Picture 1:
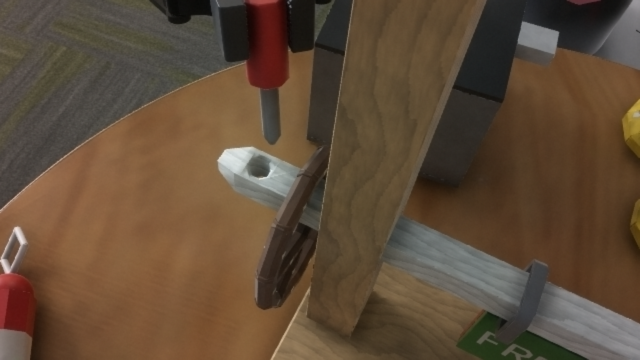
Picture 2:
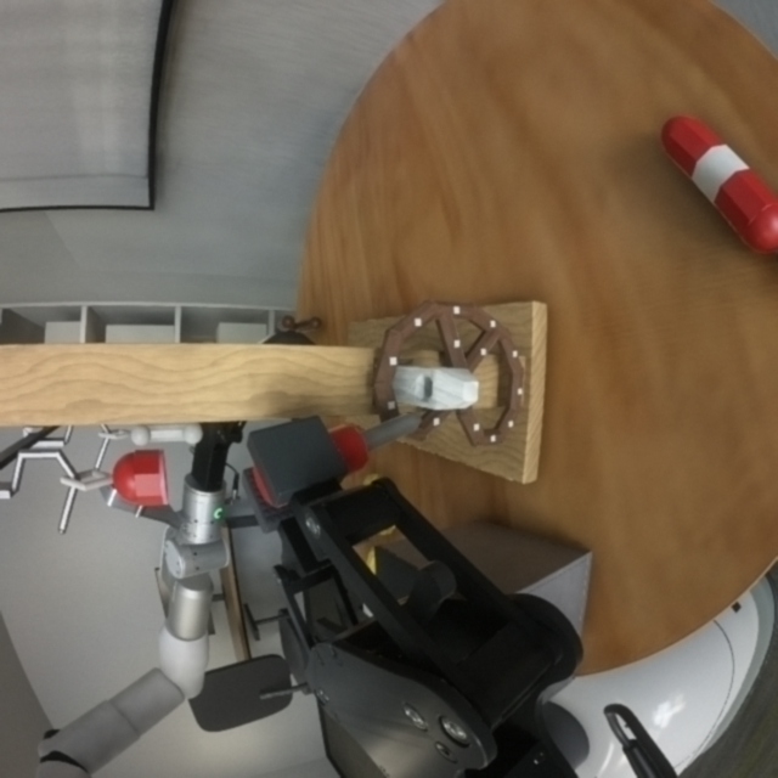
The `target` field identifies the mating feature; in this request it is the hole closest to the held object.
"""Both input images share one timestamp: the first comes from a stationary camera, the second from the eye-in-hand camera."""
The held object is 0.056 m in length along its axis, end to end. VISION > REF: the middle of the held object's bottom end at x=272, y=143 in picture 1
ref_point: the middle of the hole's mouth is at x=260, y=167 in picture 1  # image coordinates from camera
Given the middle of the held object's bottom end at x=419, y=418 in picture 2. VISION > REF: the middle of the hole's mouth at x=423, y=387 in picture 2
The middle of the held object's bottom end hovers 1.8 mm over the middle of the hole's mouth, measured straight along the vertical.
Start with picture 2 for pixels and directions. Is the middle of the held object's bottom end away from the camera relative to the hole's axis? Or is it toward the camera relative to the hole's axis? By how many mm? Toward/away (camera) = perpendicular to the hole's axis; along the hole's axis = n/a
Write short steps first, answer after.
Picture 2: leading end at x=419, y=418, hole at x=423, y=387
Picture 1: leading end at x=272, y=143, hole at x=260, y=167
Let g be the gap along the axis, d the offset away from picture 2's camera, and s the offset downward in picture 2
s ≈ 10.1 mm
In picture 2 it looks 1.6 mm out along the axis: 0.81 g + 0.58 d - 0.03 s = 1.6
In picture 1 it looks 4.6 mm across the axis (right is positive): 0.92 d + 0.39 s = 4.6
Solving: g = 1.8 mm, d = 0.7 mm
So: Away, 0.7 mm

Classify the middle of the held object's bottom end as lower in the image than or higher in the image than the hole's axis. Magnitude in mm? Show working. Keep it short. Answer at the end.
Leading end at x=419, y=418, hole at x=423, y=387
Gap along the axis ≈ 1.8 mm
Pushed straight in, it lands at x=423, y=418
Its miss has a component of 30.9 px down in the image
Scale that way ≈ 3.05 px/mm
Offset = 30.9 / 3.05 = 10.1 mm
So: Lower, 10.1 mm

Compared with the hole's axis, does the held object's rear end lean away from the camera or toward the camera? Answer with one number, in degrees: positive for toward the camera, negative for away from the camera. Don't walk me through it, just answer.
+9

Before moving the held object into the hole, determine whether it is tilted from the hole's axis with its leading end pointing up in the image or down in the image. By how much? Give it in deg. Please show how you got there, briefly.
Leading end at x=419, y=418
30 mm back along its center line: x=345, y=450
If it were straight, that would be at x=333, y=423
The difference has a component of 25.6 px down in the image
At about 3.49 px/mm, that's 25.6 / 3.49 = 7.3 mm
Its rear end leans asin(7.3 / 30) = 14° that way, so its leading end points up in the image
So: Up, 14°

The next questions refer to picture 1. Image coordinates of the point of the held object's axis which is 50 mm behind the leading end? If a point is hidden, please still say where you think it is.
x=263, y=13

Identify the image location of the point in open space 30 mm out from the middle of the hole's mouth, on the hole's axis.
x=258, y=115

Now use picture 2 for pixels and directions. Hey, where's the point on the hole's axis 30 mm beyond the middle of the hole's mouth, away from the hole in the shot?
x=339, y=388

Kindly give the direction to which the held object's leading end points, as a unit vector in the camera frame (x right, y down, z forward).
[0.74, -0.25, 0.63]

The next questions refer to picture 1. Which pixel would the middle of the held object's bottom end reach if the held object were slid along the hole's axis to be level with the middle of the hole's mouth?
x=272, y=145

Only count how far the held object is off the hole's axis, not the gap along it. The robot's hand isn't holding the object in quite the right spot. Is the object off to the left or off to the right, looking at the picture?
It's off to the right.

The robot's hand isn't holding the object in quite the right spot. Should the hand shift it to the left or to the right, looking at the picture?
It should shift it to the left.
